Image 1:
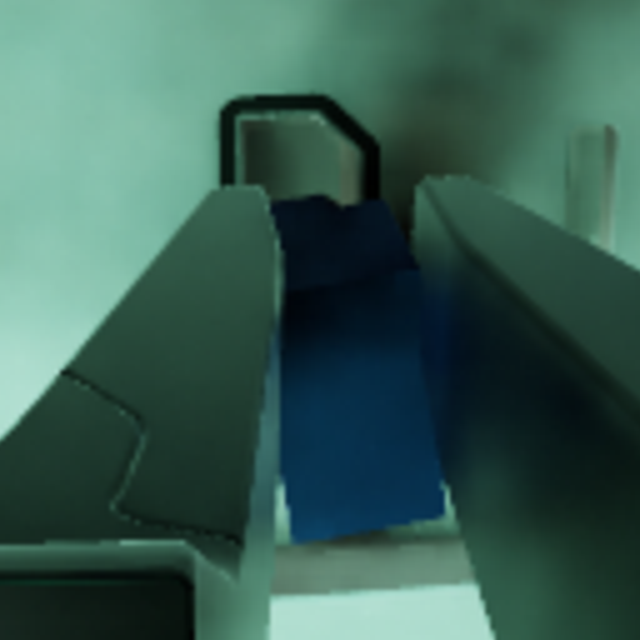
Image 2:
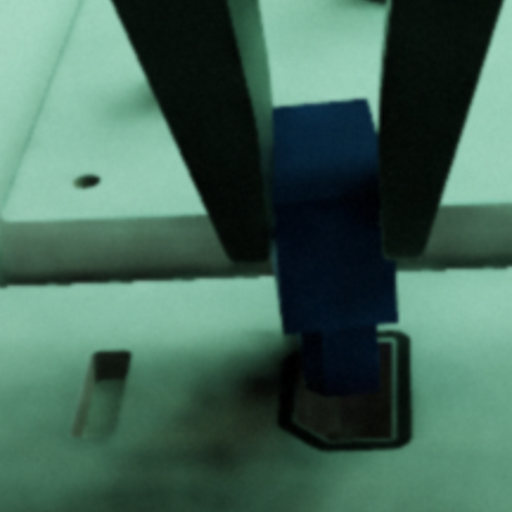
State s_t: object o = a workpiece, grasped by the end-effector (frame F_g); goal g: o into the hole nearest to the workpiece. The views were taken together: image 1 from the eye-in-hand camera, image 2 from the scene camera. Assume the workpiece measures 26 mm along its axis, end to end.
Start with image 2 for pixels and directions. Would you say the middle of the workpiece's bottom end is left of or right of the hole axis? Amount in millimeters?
0.8 mm left
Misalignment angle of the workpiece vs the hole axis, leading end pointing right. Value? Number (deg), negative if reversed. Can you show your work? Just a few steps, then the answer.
Leading end at (335, 352)
20 mm back along its center line: (325, 198)
If it were straight, that would be at (324, 196)
The difference has a component of 0.9 px right
At about 9.38 px/mm, that's 0.9 / 9.38 = 0.1 mm
Its back end leans asin(0.1 / 20) = 0° that way
Final answer: 0
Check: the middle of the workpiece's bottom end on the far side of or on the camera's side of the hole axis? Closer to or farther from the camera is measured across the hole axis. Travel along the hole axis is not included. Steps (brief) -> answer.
Image 2: leading end at (335, 352), hole at (345, 388)
Image 1: leading end at (315, 282), hole at (300, 217)
Let g be the gap along the axis, d the offset away from image 2's camera, and s the offset to the right in image 2
s ≈ -0.8 mm
In image 2 it looks 4.1 mm out along the axis: 0.83 g + 0.56 d = 4.1
In image 1 it looks 6.0 mm out along the axis: 0.37 g + 0.91 d - 0.2 s = 6.0
Solving: g = 0.8 mm, d = 6.1 mm
Final answer: Far side
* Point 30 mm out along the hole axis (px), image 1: (347, 366)
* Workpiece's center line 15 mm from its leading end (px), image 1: (336, 350)
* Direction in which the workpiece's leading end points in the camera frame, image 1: [0.00, -0.23, 0.97]
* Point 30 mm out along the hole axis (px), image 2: (329, 145)
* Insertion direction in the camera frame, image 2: [0.05, 0.88, 0.47]
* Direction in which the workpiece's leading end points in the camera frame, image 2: [0.04, 0.87, 0.50]
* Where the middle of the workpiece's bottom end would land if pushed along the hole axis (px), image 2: (335, 358)
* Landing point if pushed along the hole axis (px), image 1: (314, 279)
